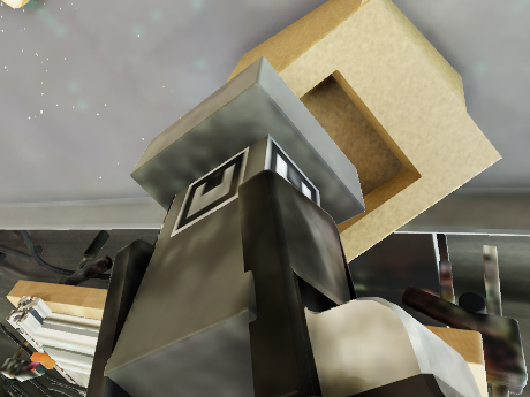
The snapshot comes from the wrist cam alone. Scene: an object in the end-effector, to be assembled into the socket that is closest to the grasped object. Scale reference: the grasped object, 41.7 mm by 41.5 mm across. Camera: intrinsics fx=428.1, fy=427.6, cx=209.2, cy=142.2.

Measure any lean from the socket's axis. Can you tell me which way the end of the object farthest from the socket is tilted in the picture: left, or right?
Left
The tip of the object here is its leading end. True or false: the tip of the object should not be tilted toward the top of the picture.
True
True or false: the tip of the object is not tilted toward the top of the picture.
False
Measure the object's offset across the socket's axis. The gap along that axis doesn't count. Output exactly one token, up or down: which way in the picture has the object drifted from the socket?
up
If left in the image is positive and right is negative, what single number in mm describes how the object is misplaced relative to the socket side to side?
+23.5 mm
